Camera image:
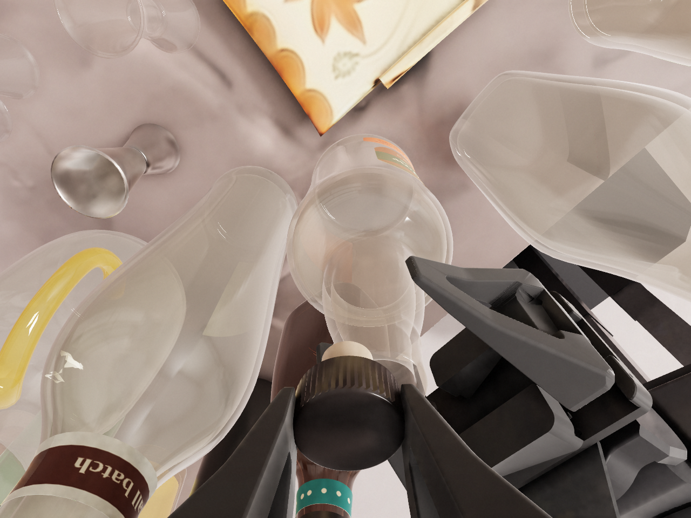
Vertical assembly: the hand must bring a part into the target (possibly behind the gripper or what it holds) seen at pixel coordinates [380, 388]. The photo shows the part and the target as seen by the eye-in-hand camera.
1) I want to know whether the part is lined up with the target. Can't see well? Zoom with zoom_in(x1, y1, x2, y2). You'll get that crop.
zoom_in(200, 210, 460, 470)
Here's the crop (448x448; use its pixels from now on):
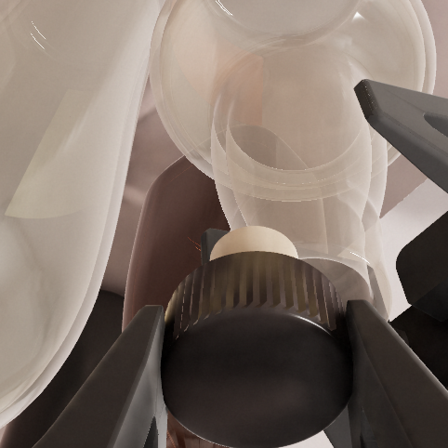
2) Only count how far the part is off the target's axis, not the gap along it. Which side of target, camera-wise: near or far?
Near.
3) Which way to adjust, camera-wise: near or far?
Far.
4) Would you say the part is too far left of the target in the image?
Yes
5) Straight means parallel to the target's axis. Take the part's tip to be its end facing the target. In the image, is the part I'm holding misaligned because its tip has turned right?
No
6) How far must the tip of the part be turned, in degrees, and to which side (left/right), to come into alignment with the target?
2 degrees, right
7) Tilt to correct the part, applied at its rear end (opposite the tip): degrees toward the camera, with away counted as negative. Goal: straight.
-2°
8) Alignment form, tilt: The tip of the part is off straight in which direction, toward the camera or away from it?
The tip is off straight by 2° away from the camera.
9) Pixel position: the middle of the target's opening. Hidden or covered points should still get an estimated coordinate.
x=311, y=307
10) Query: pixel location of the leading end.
x=253, y=258
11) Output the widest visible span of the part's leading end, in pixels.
88 px
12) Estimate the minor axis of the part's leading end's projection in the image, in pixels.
70 px
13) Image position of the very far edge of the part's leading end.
x=256, y=292
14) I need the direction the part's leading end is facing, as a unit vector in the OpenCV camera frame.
[-0.01, -0.43, 0.90]
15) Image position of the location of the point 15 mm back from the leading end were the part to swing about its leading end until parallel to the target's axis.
x=253, y=323
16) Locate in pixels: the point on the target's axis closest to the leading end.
x=311, y=311
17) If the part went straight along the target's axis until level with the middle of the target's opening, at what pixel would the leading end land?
x=253, y=254
